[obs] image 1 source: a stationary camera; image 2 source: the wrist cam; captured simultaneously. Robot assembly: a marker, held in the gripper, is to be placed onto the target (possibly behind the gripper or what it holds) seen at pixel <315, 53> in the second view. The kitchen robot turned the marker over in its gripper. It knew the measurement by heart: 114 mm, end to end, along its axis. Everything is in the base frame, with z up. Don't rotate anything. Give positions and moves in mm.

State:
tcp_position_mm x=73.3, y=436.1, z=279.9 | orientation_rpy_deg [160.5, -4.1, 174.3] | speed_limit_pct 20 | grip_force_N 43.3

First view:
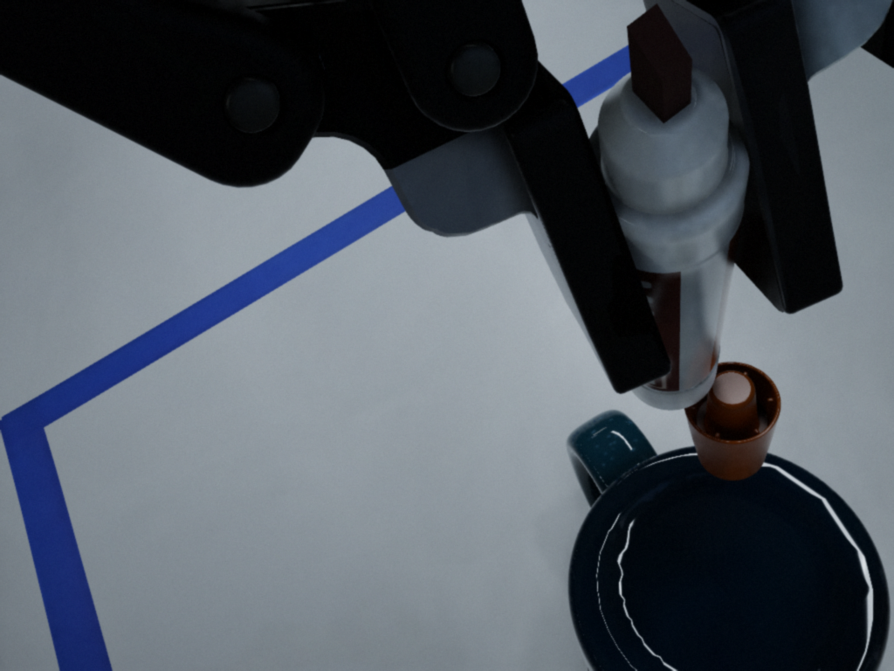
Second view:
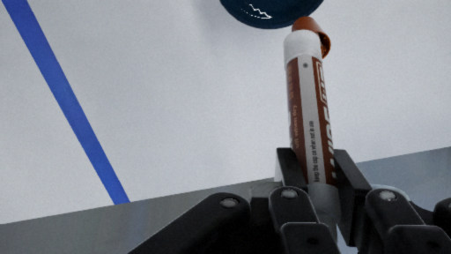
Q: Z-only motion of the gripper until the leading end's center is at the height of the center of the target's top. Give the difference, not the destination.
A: x=0.0, y=0.0, z=-3.8

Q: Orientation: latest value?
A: [160.5, -4.1, 174.3]

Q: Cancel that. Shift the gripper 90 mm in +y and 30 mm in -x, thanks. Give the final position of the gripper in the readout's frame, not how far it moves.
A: x=43.3, y=526.1, z=279.9
